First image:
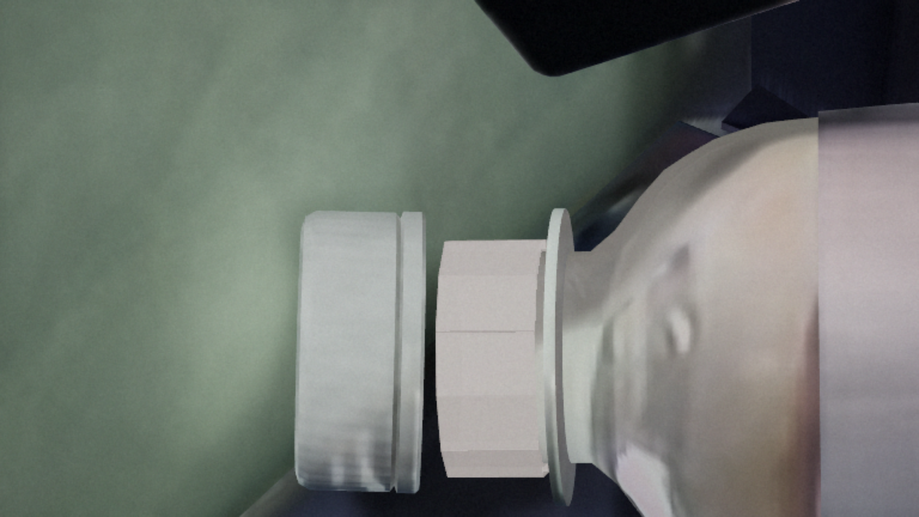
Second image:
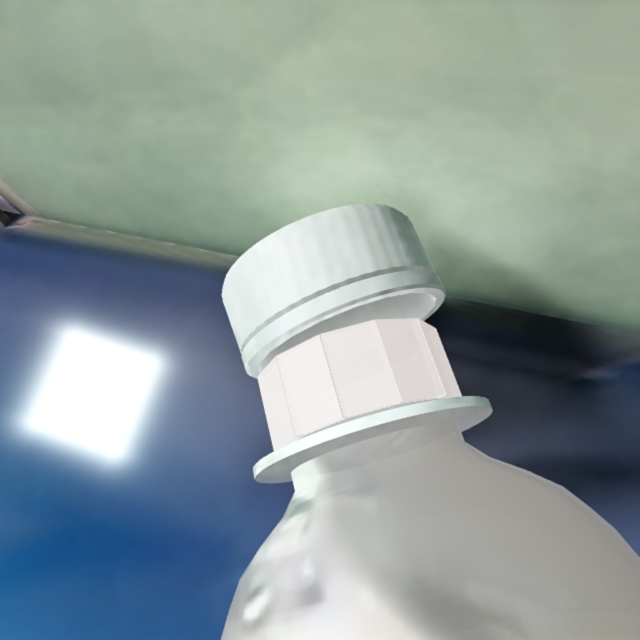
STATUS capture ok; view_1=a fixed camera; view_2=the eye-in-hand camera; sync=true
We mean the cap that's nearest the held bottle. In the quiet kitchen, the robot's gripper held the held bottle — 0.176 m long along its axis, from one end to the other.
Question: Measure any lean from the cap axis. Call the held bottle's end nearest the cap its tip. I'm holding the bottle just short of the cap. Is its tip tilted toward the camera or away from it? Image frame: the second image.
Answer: Away from the camera.
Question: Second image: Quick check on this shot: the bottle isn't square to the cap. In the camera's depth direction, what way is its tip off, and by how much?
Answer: Away from the camera, 6.5°
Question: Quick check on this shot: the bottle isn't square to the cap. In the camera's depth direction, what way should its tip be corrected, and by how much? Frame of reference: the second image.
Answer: Toward the camera, 6.5°
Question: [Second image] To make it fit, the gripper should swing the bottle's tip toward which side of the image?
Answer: Left
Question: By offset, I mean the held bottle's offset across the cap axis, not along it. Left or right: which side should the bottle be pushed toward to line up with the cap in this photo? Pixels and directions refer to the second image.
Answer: right
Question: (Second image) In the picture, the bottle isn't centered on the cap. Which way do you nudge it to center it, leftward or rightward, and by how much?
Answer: Rightward, 1.7 mm
